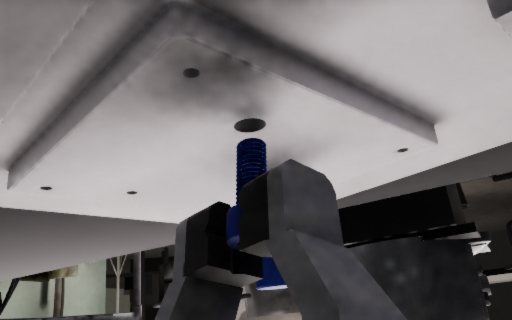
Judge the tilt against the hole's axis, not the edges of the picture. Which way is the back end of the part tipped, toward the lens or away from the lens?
Toward the lens

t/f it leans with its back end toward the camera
true

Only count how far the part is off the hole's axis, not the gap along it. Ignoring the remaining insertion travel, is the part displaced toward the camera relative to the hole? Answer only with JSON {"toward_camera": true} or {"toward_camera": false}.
{"toward_camera": true}

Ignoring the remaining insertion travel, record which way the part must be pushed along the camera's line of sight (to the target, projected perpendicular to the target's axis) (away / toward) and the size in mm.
Away, 2 mm

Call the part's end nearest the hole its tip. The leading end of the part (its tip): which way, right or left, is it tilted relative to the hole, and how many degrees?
Right, 4°
